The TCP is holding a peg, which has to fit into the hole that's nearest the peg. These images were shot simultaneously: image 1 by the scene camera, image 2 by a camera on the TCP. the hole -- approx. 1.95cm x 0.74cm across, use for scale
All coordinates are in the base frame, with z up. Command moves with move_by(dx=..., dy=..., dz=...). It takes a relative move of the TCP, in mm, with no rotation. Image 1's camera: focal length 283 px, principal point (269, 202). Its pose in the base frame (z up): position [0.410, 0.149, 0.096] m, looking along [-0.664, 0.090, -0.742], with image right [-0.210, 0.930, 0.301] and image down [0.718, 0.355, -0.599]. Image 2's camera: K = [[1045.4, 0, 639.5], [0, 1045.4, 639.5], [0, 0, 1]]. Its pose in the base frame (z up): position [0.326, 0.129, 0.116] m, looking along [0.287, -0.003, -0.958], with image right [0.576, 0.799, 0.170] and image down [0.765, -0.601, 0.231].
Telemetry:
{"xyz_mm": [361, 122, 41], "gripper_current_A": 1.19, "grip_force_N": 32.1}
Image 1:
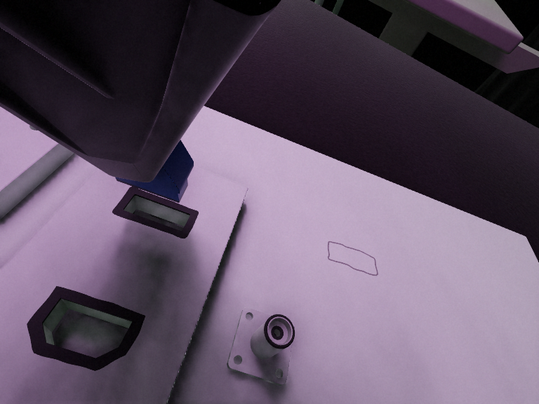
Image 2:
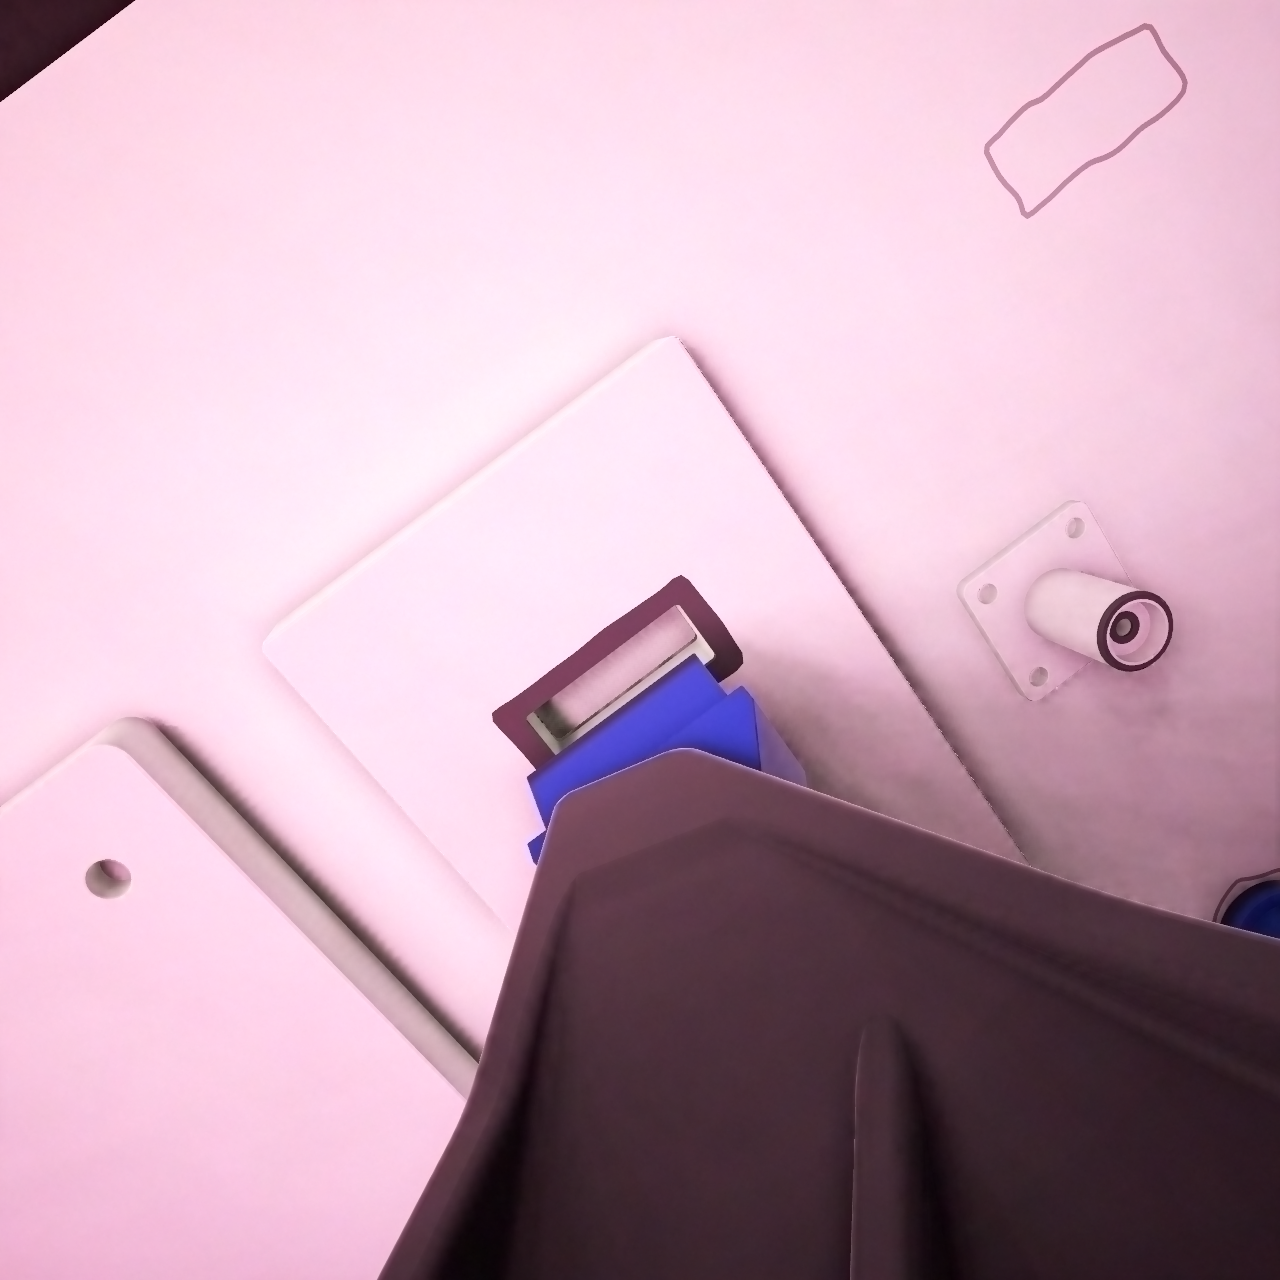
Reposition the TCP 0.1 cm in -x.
move_by(dx=-1, dy=0, dz=0)
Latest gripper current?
1.19 A
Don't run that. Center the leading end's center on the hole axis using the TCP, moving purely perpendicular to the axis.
move_by(dx=0, dy=2, dz=0)
